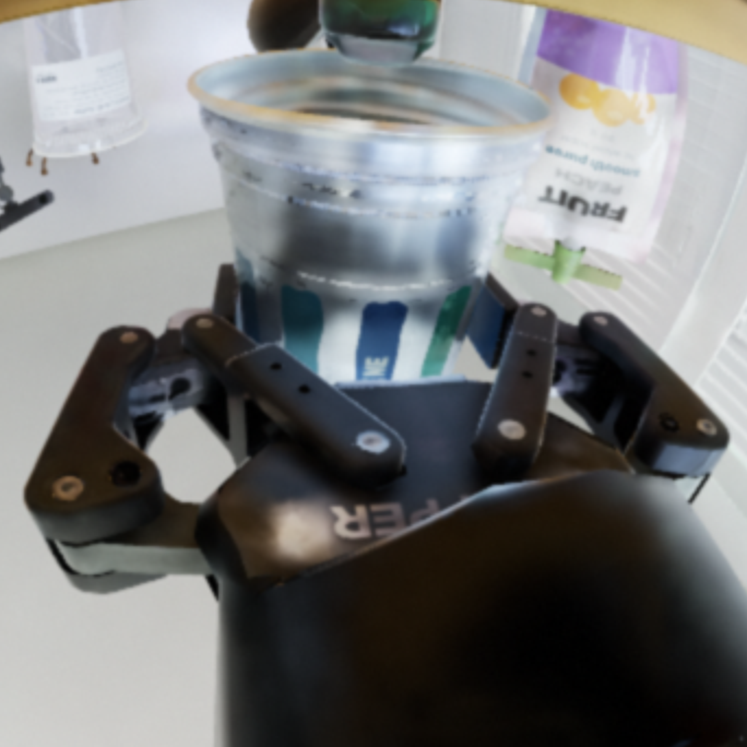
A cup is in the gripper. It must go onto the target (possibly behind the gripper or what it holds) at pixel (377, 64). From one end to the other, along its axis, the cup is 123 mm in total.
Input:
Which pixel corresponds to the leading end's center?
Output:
(374, 73)
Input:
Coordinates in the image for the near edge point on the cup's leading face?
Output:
(371, 122)
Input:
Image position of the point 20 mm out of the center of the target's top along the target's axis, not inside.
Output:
(373, 134)
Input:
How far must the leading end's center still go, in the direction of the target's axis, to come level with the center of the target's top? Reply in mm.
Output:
2.1 mm
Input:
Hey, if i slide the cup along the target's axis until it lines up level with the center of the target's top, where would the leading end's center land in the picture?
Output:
(375, 65)
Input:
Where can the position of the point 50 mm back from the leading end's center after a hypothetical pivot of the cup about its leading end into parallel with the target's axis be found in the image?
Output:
(363, 236)
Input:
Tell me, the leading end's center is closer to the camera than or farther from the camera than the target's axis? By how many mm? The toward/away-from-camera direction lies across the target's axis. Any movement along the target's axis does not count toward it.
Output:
Hard to tell from this view: probably between 7.0 mm closer and 7.0 mm farther. A closer look or another angle would help.
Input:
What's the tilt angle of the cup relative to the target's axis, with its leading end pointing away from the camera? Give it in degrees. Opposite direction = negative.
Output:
1
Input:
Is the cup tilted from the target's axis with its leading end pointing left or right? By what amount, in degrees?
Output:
Right, 1°
